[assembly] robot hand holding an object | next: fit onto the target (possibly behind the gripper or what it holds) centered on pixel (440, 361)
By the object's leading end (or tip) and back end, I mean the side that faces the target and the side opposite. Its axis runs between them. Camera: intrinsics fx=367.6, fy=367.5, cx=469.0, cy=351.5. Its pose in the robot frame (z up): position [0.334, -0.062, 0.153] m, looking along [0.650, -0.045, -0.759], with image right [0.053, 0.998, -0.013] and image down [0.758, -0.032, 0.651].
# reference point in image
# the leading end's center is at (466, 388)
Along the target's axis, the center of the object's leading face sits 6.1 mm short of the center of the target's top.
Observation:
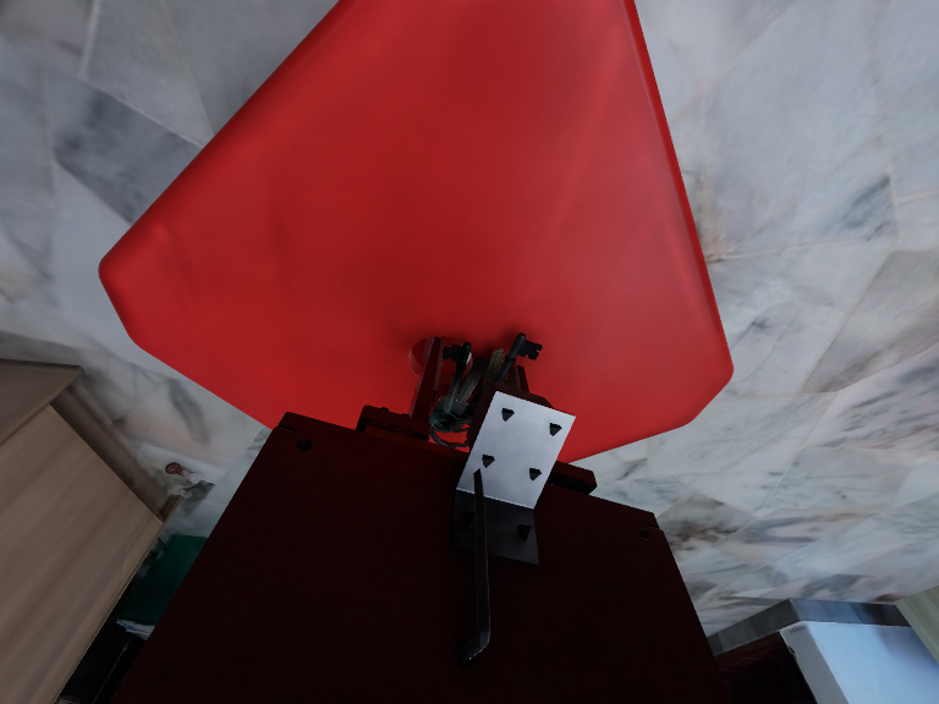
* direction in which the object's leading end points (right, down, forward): [0.04, -0.61, 0.79]
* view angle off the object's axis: 43.1°
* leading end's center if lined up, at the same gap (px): (439, 369)
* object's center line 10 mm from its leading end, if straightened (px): (466, 401)
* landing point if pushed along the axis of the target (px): (467, 380)
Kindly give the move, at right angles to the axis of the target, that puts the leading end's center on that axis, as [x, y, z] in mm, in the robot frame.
[-15.8, -14.2, 0.0]
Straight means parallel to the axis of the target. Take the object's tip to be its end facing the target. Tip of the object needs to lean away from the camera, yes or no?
No
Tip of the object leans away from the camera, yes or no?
Yes
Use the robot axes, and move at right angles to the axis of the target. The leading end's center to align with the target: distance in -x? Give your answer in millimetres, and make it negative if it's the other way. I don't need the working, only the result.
15.8
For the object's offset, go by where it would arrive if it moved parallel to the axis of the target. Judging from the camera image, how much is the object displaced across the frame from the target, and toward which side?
16.1 mm toward the right
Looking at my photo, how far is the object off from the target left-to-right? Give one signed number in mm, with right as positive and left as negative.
+16.1 mm
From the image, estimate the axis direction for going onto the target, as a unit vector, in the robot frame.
[0.00, 0.00, -1.00]
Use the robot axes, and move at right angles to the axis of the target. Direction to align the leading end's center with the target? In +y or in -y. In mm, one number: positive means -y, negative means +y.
14.2
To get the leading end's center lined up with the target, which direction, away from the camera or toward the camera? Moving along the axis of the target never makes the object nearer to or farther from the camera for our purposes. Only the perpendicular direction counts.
toward
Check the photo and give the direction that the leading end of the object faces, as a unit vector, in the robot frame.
[0.06, 0.02, -1.00]
